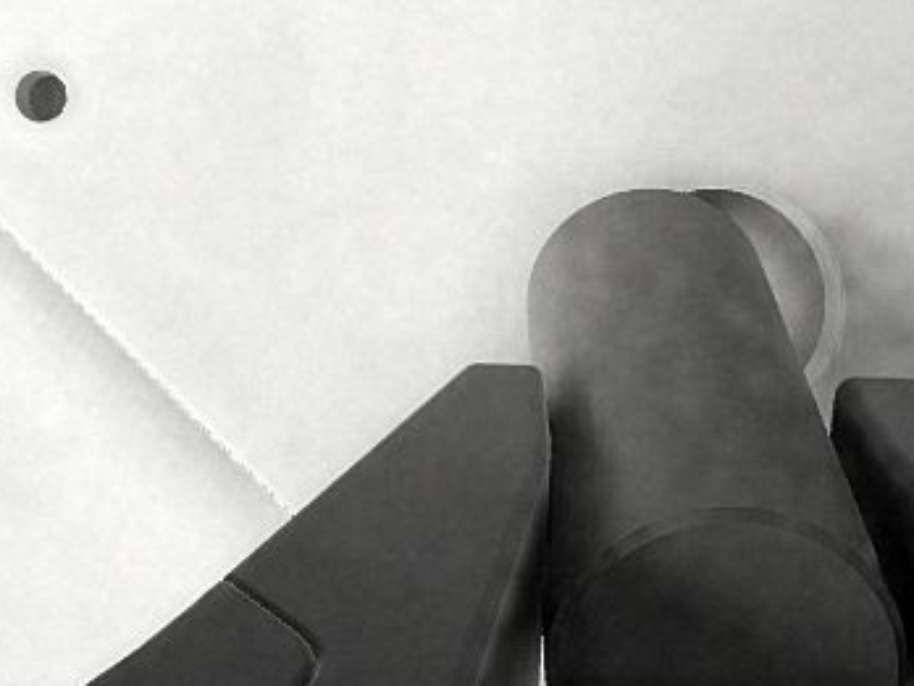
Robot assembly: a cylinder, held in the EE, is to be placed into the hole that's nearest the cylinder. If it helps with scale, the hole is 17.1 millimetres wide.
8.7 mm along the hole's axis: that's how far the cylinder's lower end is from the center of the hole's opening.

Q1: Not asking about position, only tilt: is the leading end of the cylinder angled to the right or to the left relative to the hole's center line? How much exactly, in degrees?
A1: 0°

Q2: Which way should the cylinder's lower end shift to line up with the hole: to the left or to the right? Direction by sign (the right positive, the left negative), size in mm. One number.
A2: 6.0

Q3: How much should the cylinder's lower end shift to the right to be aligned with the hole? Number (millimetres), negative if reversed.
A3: 6.0

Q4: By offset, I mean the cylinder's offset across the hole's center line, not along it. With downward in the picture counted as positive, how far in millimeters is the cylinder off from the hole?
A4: -0.8 mm

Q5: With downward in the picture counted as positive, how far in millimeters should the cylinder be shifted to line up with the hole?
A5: +0.8 mm

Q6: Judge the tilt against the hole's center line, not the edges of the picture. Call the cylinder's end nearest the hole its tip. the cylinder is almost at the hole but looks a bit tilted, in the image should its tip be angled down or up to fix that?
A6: its tip should be angled down.
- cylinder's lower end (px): [646, 301]
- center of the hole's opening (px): [721, 307]
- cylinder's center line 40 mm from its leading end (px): [705, 580]
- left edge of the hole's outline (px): [600, 307]
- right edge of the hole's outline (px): [843, 308]
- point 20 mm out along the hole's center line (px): [758, 323]
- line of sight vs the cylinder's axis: 20°
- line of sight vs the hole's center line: 7°
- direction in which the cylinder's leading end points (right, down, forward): [0.02, -0.31, 0.95]
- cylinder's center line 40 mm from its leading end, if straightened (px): [712, 337]
